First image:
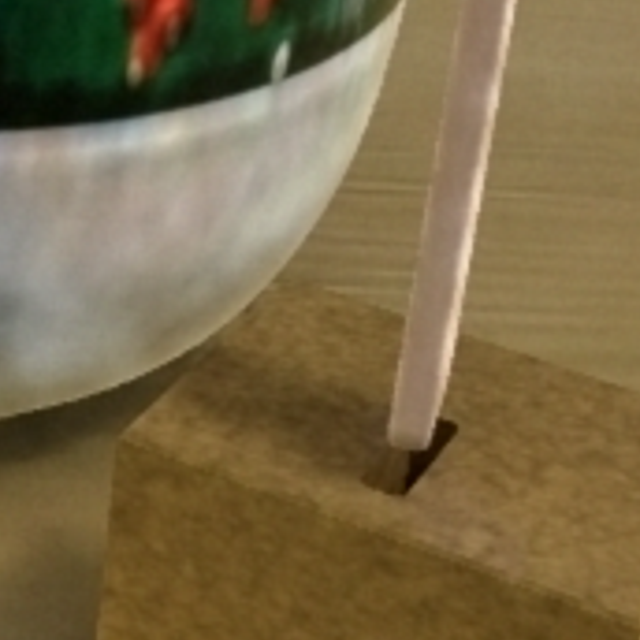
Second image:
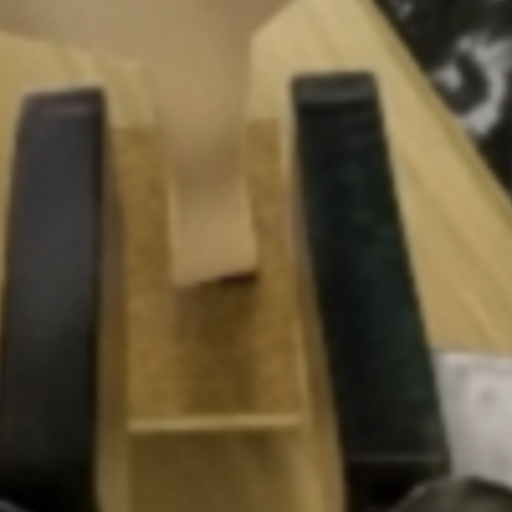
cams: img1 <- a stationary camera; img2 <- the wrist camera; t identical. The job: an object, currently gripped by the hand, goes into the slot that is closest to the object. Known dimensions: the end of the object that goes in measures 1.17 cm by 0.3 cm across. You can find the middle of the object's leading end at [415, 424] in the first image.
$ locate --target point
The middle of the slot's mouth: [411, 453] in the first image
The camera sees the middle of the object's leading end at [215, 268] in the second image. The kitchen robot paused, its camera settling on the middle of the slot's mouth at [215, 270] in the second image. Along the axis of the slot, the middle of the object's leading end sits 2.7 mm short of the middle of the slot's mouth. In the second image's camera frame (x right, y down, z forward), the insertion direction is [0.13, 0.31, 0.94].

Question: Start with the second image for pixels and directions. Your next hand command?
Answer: Twist the object 13 deg clockwise, as seen from its tail end. Then slide it straight in.
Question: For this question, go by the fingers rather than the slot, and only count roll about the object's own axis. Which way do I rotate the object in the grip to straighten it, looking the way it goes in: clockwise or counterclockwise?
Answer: clockwise
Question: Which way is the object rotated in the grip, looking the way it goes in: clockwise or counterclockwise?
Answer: counterclockwise
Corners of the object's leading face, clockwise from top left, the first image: [407, 384], [446, 392], [423, 466], [383, 457]
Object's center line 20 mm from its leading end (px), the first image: [456, 186]
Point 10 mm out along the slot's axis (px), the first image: [432, 340]
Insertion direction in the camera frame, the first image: [-0.08, 0.82, 0.57]
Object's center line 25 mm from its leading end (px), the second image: [212, 237]
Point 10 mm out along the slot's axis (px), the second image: [212, 258]
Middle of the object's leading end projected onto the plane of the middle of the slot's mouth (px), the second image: [215, 271]
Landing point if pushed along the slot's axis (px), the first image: [409, 453]
